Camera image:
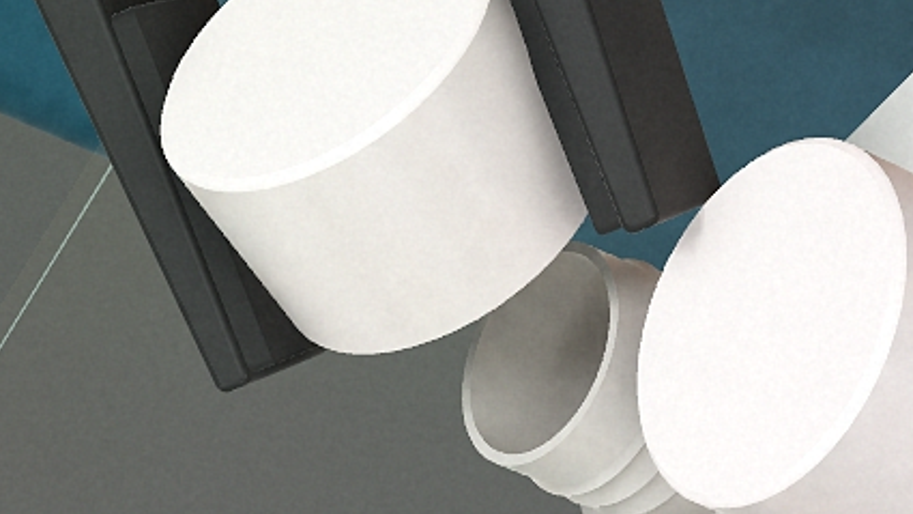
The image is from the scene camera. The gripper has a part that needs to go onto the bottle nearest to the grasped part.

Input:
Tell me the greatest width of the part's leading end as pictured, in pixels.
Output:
376
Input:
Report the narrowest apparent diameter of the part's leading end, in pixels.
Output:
206
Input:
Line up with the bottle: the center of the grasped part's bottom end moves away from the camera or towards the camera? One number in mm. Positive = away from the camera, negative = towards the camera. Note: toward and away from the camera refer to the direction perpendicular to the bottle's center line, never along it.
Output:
1
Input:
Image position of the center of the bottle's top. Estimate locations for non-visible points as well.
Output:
(538, 352)
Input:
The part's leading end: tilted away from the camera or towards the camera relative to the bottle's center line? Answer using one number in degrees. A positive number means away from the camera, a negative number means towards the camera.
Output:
4
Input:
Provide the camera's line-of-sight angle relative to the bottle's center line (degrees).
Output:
55
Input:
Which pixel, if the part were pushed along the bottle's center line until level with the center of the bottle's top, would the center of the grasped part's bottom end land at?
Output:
(576, 270)
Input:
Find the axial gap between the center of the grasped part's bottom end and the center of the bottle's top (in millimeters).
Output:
18
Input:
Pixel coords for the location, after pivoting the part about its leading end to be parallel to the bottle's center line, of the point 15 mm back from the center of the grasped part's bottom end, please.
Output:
(338, 166)
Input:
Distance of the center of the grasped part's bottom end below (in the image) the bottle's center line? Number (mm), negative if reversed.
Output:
-10
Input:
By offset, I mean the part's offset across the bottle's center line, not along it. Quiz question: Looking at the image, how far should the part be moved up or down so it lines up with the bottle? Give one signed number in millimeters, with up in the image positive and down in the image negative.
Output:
-10 mm
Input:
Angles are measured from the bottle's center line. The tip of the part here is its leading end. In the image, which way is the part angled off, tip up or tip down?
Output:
Tip down
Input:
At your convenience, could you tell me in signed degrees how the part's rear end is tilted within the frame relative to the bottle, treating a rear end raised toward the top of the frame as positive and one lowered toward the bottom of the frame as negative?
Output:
+24°
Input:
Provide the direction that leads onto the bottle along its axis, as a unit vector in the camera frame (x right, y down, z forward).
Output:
[0.73, 0.33, 0.59]
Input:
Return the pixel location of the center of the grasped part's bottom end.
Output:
(447, 214)
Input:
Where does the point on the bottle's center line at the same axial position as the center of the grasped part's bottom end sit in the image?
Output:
(408, 297)
